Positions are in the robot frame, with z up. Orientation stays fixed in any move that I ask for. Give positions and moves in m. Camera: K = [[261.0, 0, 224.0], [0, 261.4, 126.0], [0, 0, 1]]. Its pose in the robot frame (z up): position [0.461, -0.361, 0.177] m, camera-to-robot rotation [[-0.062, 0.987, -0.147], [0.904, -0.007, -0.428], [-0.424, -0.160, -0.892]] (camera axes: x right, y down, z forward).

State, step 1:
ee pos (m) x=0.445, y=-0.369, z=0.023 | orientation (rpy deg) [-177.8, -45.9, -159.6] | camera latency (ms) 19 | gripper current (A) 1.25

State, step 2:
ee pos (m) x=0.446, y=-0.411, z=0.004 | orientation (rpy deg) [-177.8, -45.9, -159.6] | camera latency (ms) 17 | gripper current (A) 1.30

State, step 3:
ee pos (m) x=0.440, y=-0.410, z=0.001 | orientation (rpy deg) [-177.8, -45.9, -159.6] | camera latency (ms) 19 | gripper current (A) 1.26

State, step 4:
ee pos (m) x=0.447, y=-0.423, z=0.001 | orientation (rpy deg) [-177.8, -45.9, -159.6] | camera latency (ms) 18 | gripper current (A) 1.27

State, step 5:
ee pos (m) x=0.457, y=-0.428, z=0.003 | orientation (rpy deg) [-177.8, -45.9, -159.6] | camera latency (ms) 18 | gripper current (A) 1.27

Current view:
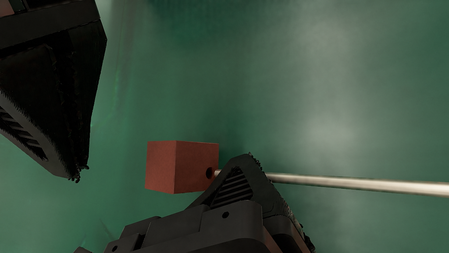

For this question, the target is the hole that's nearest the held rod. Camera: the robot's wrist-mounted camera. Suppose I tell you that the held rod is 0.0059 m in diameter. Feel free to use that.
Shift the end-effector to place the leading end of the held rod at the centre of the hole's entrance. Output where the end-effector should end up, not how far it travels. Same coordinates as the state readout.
x=0.457, y=-0.433, z=0.003
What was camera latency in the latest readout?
18 ms
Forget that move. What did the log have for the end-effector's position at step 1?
x=0.445, y=-0.369, z=0.023
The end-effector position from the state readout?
x=0.457, y=-0.428, z=0.003
